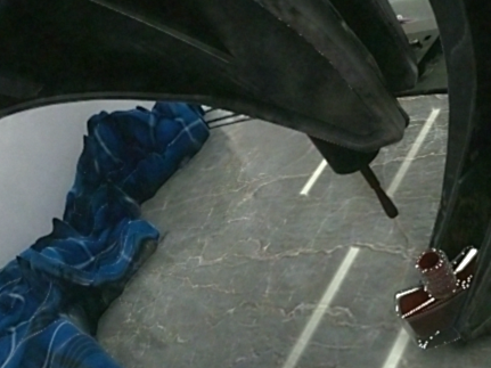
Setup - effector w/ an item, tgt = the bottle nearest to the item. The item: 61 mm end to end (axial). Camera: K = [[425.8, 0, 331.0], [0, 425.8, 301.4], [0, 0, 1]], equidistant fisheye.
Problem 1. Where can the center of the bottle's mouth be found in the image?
[428, 260]
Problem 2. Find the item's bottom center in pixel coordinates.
[394, 215]
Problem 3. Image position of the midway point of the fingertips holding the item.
[349, 112]
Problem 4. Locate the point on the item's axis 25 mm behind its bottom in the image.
[355, 156]
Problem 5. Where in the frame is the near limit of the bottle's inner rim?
[433, 267]
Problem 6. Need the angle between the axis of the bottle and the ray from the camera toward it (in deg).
42.7°
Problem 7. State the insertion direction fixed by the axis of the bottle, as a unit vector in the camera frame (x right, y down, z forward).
[0.49, 0.52, 0.70]
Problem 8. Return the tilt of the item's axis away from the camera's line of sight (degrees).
50.0°
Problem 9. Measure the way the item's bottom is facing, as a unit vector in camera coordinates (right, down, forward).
[0.50, 0.51, 0.69]
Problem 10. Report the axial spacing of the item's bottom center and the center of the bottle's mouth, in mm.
22.8 mm
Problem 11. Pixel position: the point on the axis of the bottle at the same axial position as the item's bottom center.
[403, 215]
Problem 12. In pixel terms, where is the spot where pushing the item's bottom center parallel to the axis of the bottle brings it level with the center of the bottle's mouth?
[419, 259]
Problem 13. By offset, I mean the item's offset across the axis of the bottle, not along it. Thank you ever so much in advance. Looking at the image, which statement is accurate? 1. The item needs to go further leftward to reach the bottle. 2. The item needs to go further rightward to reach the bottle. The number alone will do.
2
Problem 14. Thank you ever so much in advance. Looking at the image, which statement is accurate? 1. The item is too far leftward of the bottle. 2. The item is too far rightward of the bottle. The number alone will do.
1
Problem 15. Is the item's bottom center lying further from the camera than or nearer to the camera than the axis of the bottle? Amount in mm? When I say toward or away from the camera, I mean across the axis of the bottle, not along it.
Further, 2.2 mm
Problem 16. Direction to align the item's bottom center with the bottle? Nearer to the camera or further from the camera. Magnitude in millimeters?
Nearer, 2.2 mm
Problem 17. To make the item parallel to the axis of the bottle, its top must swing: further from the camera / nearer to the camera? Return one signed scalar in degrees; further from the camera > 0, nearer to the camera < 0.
0.2
